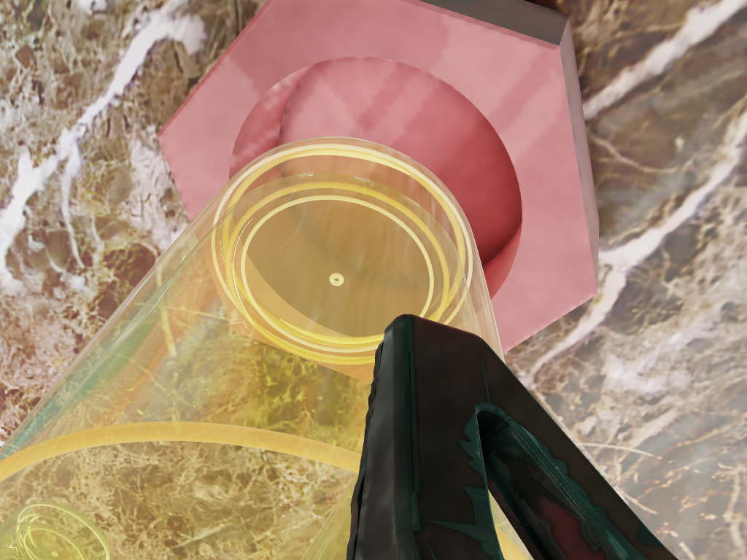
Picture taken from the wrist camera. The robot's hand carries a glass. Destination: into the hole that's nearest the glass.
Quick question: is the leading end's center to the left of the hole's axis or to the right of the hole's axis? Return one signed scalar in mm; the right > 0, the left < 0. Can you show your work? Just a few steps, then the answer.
Leading end at (342, 253), hole at (368, 212)
Gap along the axis ≈ 12.2 mm
Pushed straight in, it lands at (358, 233)
Its miss has a component of 10.3 px to the left
Scale that way ≈ 3.92 px/mm
Offset = 10.3 / 3.92 = 2.6 mm
So: -2.6
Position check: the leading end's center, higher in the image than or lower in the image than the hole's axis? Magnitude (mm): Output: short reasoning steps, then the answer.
Leading end at (342, 253), hole at (368, 212)
Gap along the axis ≈ 12.2 mm
Pushed straight in, it lands at (358, 233)
Its miss has a component of 21.7 px toward the bottom of the picture
Scale that way ≈ 3.73 px/mm
Offset = 21.7 / 3.73 = 5.8 mm
So: 5.8 mm lower
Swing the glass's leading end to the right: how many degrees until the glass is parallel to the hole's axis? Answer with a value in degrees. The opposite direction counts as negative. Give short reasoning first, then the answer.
Leading end at (342, 253)
50 mm back along its center line: (304, 412)
If it were straight, that would be at (254, 373)
The difference has a component of 45.6 px to the right
At about 5.33 px/mm, that's 45.6 / 5.33 = 8.6 mm
Its back end leans asin(8.6 / 50) = 10° that way, so its leading end points to the left
So: 10
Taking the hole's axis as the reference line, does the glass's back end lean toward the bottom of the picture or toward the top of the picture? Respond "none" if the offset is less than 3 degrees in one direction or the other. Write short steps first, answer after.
Leading end at (342, 253)
50 mm back along its center line: (304, 412)
If it were straight, that would be at (254, 373)
The difference has a component of 34.9 px toward the bottom of the picture
At about 4.57 px/mm, that's 34.9 / 4.57 = 7.6 mm
Its back end leans asin(7.6 / 50) = 9° that way, so its leading end points toward the top of the picture
So: Down
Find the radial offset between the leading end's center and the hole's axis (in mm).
6.4
